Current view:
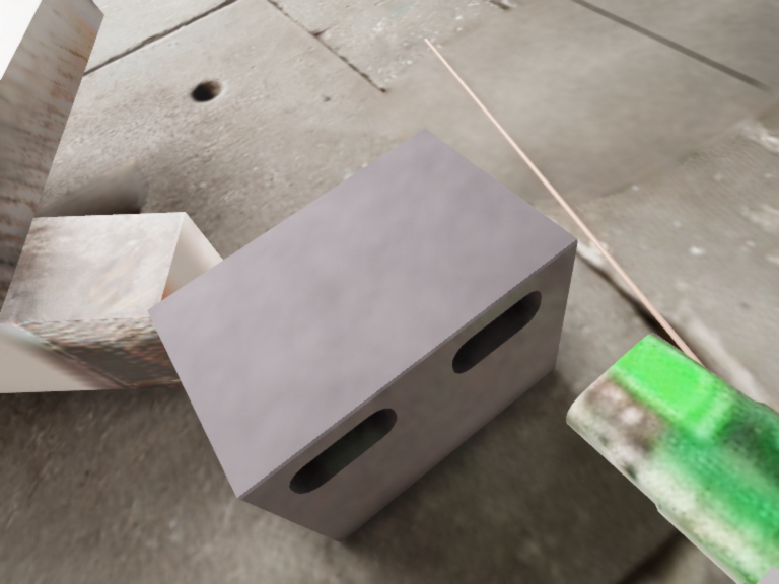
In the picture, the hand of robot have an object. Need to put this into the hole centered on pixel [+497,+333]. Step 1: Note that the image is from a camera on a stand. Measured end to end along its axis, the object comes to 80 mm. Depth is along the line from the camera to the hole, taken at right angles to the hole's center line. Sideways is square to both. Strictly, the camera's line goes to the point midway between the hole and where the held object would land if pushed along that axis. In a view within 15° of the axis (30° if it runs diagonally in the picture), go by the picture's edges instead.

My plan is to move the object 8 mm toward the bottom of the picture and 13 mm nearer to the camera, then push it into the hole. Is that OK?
Not yet. That move goes the wrong way. Tilt the object's tail end 3° toward the bottom of the picture and 4° further from the camera, pivoting on its leading end. Move the object 8 mm toward the bottom of the picture and 13 mm further from the camera. Then push it straight in.
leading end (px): (611, 378)
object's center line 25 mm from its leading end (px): (758, 494)
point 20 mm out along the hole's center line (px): (565, 398)
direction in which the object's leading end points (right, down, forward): [-0.57, -0.55, 0.61]
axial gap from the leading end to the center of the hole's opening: 25 mm
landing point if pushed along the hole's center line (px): (508, 287)
